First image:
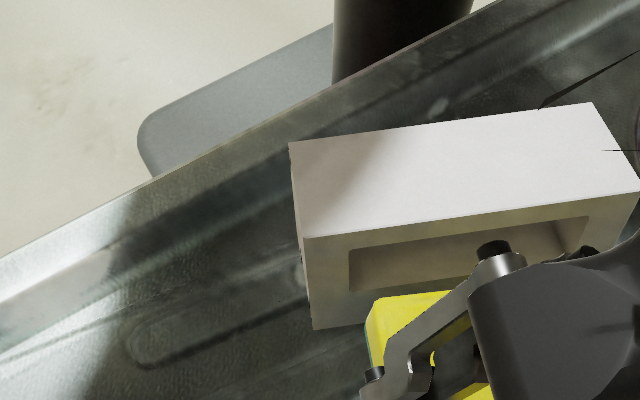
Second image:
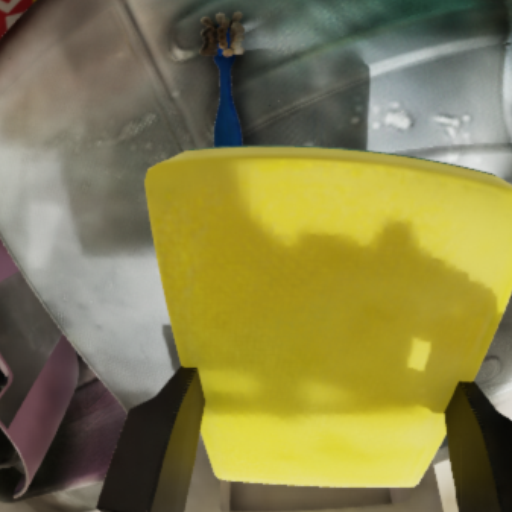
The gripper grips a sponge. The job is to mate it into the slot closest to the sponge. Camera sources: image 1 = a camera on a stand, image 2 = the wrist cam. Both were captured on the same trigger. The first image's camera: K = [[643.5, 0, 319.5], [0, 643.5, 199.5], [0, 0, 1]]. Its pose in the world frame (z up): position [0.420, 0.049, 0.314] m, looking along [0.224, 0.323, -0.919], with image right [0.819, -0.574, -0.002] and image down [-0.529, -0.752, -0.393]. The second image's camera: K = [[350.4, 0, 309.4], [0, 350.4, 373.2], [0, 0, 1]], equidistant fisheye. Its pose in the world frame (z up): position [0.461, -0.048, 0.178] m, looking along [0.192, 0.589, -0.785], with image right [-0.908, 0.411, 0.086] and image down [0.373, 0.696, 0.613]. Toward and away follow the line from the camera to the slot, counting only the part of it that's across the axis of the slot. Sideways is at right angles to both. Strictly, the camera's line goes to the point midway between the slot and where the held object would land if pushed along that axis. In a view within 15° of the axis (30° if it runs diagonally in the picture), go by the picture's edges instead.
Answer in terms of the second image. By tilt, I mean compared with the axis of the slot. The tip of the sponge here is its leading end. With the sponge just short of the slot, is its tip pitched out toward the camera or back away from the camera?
Out toward the camera

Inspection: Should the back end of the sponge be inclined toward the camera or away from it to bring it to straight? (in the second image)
The back end should be inclined 10° toward the camera.

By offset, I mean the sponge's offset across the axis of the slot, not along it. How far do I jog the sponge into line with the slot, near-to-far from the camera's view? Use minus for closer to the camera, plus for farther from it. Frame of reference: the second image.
-1.8 mm

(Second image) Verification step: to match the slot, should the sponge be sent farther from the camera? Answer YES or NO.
NO

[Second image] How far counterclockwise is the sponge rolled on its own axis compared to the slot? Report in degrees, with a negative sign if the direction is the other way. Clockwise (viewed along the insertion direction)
-6

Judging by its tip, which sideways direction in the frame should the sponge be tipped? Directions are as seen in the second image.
Left

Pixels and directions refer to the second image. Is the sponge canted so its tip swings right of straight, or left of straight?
Right

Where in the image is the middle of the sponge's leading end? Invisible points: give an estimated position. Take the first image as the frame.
[479, 296]

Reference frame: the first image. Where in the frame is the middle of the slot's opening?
[465, 255]

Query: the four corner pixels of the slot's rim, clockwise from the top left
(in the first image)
[348, 249], [591, 214], [570, 259], [349, 292]

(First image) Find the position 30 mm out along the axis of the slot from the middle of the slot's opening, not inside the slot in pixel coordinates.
[490, 326]

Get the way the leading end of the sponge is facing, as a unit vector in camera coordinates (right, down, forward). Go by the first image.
[-0.15, -0.86, 0.48]

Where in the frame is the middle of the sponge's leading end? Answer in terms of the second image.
[317, 463]

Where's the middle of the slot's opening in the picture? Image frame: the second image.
[315, 480]

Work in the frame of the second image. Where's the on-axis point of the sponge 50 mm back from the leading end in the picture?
[327, 378]

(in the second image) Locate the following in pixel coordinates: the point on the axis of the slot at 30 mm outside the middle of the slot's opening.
[321, 455]

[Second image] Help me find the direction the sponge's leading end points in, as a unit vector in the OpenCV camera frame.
[-0.04, 0.72, 0.69]

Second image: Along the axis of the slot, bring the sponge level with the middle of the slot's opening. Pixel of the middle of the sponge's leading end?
[314, 476]

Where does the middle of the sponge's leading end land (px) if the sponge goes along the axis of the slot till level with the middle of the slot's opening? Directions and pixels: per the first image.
[465, 257]

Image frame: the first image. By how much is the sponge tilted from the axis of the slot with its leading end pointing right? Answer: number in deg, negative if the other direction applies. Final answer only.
3

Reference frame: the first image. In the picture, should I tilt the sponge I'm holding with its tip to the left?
Yes
